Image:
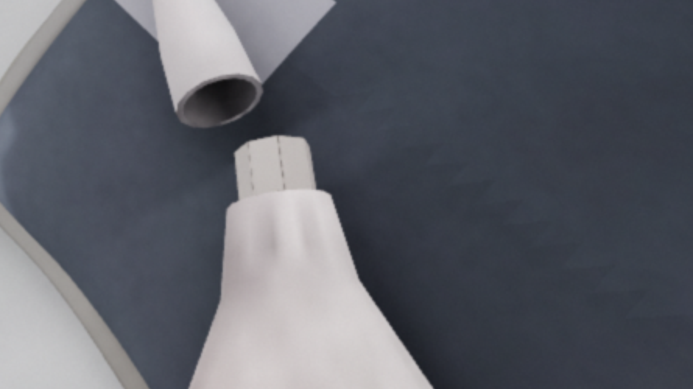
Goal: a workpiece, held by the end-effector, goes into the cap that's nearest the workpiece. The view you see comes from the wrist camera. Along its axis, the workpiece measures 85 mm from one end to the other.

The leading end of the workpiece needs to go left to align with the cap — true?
Yes
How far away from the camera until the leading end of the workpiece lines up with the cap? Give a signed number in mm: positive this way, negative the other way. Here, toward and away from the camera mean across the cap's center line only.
+3.9
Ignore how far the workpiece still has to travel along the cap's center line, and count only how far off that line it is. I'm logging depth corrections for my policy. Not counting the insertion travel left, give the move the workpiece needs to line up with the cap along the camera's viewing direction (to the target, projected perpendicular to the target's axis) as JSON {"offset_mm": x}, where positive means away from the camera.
{"offset_mm": 3.9}
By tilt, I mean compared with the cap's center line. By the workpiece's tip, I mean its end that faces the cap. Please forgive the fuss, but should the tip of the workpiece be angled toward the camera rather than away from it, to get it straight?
No
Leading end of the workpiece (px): (272, 149)
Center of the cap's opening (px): (220, 102)
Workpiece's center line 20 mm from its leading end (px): (289, 280)
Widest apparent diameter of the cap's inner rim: 77 px
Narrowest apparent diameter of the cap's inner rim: 40 px
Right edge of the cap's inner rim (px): (256, 88)
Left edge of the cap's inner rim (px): (184, 116)
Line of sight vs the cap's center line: 58°
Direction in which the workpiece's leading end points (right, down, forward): [-0.14, -0.93, 0.33]
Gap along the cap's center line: 13.8 mm
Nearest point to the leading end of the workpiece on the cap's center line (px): (246, 170)
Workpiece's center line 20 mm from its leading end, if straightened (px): (322, 269)
